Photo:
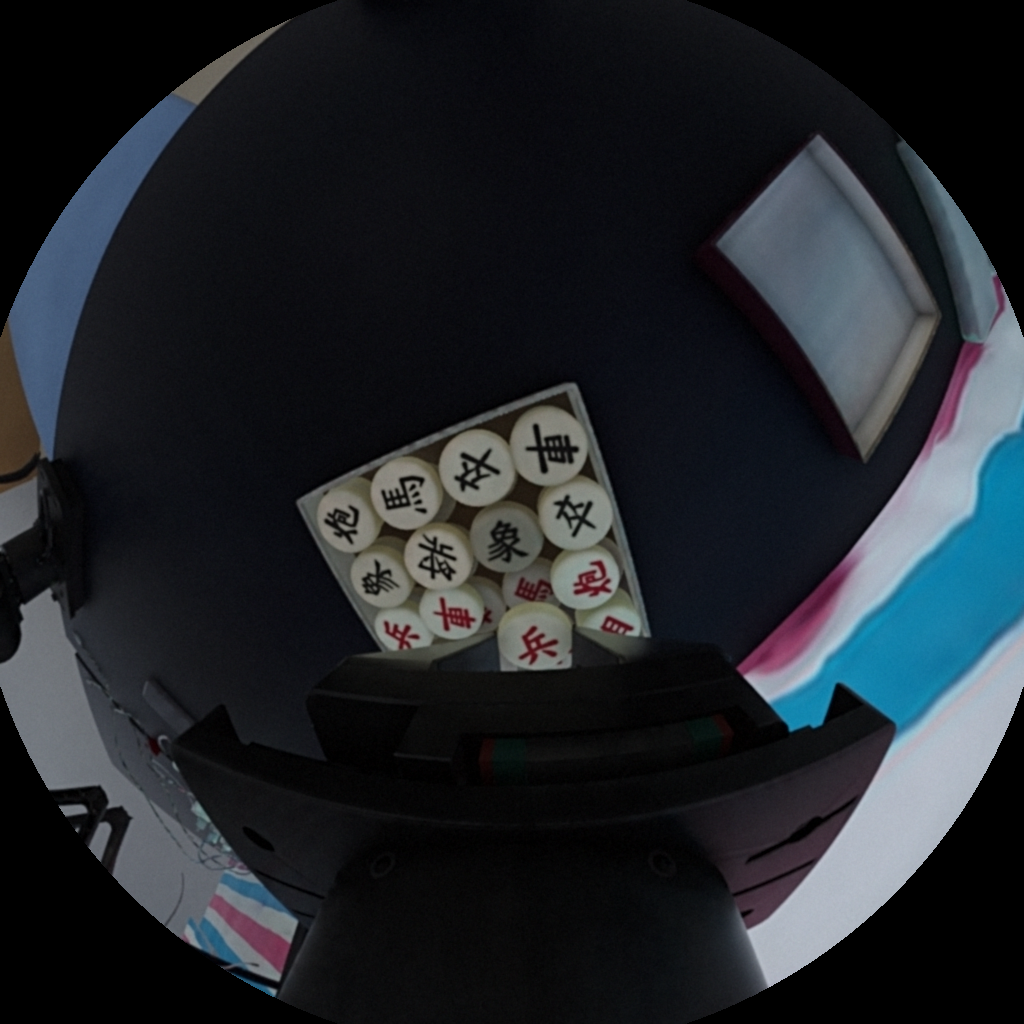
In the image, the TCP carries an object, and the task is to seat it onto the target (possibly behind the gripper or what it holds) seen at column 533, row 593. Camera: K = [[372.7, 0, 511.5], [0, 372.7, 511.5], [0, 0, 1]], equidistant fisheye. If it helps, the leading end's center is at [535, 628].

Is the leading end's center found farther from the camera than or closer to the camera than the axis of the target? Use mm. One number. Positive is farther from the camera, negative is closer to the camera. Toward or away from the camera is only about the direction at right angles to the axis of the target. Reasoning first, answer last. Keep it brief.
Leading end at [535, 628], target at [533, 593]
Gap along the axis ≈ 20.8 mm
Pushed straight on, it lands at [534, 598]
Its miss has a component of 5.4 px farther from the camera
Scale that way ≈ 2.01 px/mm
Offset = 5.4 / 2.01 = 2.7 mm
Final answer: +2.7
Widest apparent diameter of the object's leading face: 71 px
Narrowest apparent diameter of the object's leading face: 55 px
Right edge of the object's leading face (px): [570, 627]
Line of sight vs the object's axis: 38°
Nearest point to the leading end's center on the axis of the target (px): [534, 623]
